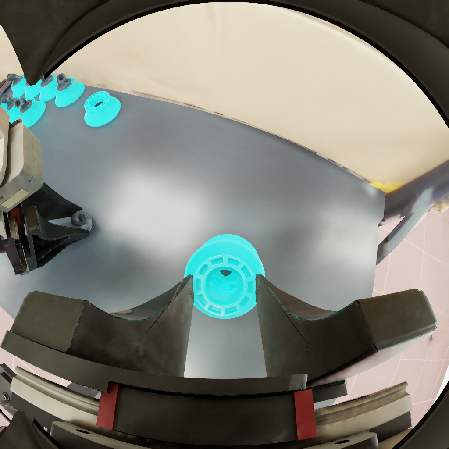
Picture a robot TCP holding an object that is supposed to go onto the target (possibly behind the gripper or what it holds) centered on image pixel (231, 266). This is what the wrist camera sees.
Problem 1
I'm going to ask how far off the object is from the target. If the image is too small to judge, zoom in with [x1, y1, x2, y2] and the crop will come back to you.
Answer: [150, 210, 300, 360]
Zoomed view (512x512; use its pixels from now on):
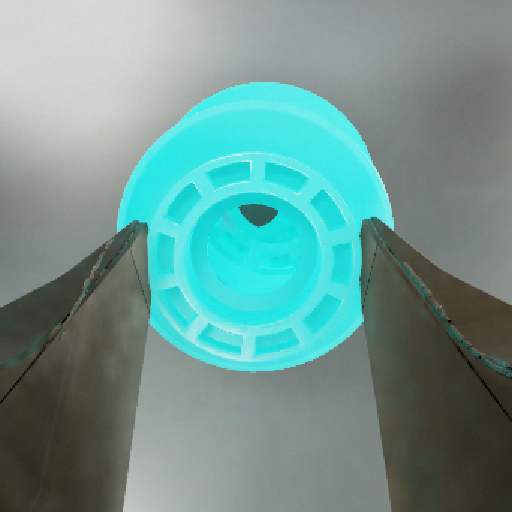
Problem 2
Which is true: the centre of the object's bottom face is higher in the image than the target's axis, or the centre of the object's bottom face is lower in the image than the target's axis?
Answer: lower
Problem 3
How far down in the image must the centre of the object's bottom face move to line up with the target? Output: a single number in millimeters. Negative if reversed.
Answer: -11
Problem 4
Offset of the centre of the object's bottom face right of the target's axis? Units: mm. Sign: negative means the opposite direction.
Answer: -7
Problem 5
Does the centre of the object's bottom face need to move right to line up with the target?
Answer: yes
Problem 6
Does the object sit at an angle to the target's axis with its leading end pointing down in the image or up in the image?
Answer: up
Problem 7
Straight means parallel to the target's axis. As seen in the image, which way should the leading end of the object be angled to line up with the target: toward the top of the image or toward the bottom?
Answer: bottom
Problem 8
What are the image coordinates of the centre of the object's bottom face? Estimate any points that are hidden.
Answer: [255, 239]
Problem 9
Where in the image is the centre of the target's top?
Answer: [278, 191]
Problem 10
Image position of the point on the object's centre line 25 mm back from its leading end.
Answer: [253, 260]
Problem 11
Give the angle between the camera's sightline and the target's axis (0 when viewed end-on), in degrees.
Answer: 8°
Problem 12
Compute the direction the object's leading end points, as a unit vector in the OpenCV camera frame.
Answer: [0.02, 0.09, 1.00]
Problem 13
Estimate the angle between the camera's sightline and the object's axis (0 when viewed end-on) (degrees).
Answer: 9°
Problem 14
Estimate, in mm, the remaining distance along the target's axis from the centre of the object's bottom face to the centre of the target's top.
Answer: Unclear when looking along the axis: probably 0 to 16 mm. A look from the side would settle it.
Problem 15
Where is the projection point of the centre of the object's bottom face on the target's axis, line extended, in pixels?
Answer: [285, 189]
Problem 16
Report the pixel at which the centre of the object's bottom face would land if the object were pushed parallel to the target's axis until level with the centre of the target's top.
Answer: [249, 237]
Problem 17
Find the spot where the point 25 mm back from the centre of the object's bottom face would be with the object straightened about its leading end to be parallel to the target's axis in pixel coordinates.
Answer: [268, 242]
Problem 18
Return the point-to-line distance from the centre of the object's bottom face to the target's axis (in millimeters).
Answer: 13 mm
